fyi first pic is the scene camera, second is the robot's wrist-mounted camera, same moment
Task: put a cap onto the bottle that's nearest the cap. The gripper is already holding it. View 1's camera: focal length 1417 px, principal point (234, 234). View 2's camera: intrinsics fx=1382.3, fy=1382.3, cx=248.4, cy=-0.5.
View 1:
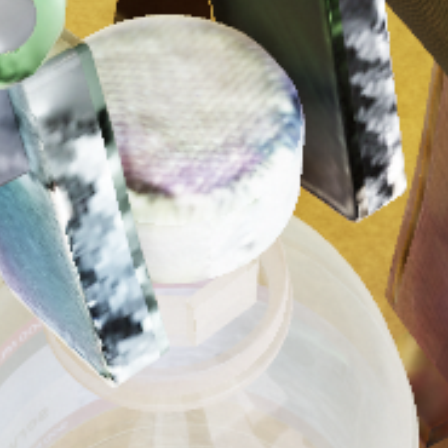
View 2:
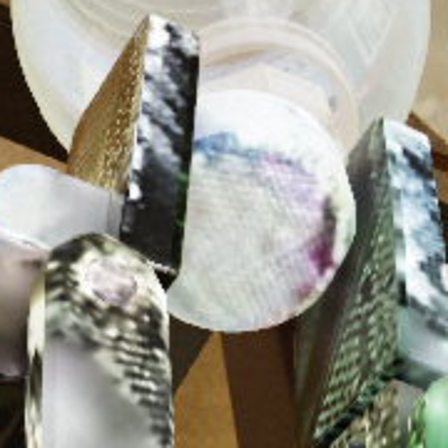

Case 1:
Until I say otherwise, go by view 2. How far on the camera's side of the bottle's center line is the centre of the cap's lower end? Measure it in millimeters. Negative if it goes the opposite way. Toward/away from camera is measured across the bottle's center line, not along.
0

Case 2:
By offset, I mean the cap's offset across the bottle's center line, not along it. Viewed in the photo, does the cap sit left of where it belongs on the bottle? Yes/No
Yes
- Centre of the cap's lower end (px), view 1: (169, 174)
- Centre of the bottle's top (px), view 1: (162, 223)
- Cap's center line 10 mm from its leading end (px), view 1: (169, 113)
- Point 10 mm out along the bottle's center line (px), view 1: (159, 165)
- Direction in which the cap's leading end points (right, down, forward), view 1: [-0.04, 0.55, 0.83]
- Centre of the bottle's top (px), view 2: (264, 170)
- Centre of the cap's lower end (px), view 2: (233, 191)
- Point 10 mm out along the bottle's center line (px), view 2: (275, 212)
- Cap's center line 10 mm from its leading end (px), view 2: (242, 234)
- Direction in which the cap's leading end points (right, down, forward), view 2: [-0.11, -0.34, 0.93]
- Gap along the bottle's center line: 3 mm
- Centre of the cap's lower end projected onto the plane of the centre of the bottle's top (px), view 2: (230, 180)
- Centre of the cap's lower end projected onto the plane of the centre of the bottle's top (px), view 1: (170, 189)
